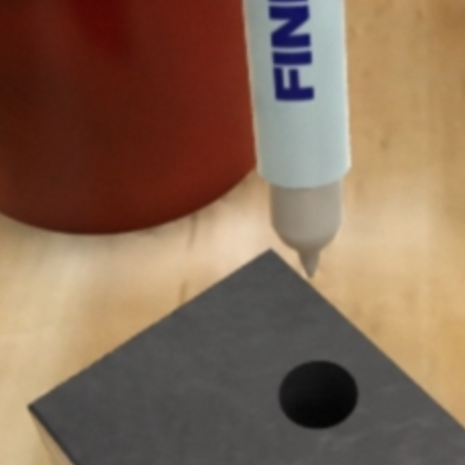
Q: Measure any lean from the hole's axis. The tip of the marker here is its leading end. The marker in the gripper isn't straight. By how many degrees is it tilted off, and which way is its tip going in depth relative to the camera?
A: 19°, tip toward the camera
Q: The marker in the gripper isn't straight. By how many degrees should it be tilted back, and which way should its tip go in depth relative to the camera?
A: 19°, tip away from the camera
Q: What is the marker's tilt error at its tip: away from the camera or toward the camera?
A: The tip is off by 19° toward the camera.
